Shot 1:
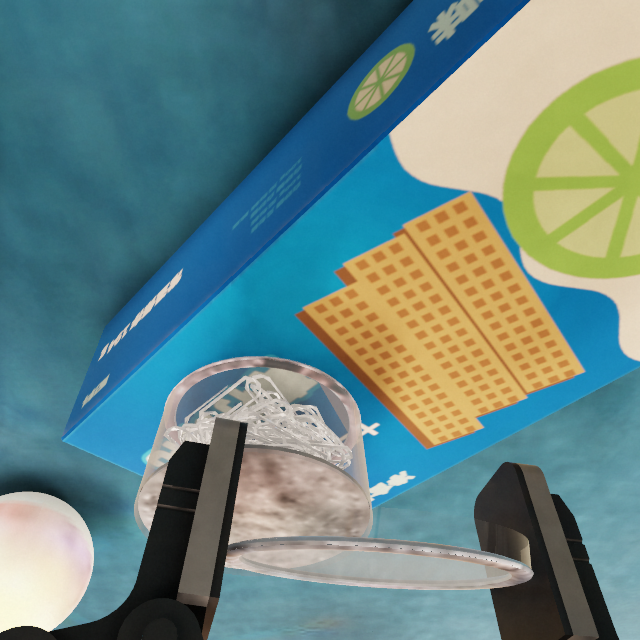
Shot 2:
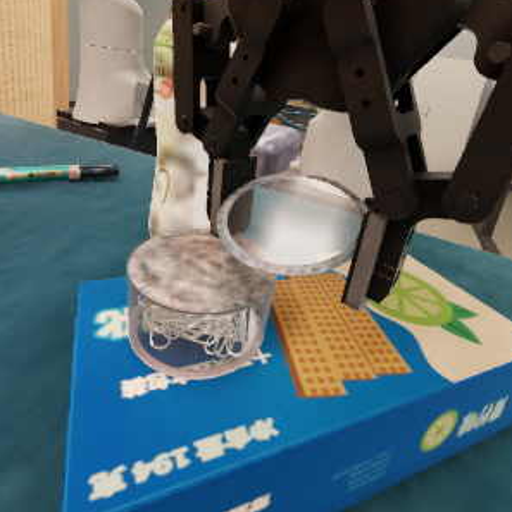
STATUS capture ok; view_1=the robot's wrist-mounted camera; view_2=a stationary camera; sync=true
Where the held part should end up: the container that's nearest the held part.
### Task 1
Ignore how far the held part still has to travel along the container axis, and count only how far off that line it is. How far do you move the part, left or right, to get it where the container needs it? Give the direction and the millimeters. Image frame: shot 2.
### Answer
32.4 mm left
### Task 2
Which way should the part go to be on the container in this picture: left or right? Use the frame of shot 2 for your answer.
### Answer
left
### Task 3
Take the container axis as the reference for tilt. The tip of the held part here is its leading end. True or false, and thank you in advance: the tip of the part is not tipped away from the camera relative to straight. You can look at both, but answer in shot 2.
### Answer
False
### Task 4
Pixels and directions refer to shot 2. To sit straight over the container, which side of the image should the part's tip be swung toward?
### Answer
Left
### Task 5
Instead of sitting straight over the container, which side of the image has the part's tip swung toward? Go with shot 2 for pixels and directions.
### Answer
Right
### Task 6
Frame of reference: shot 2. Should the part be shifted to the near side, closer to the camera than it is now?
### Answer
Yes
